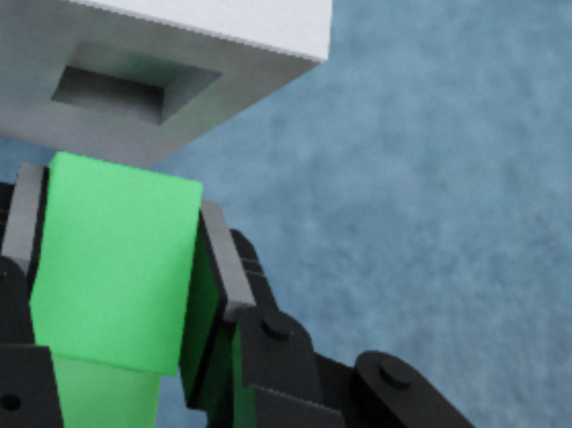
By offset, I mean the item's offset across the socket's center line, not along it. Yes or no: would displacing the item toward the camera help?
Yes
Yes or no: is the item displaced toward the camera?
No
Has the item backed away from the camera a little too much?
Yes
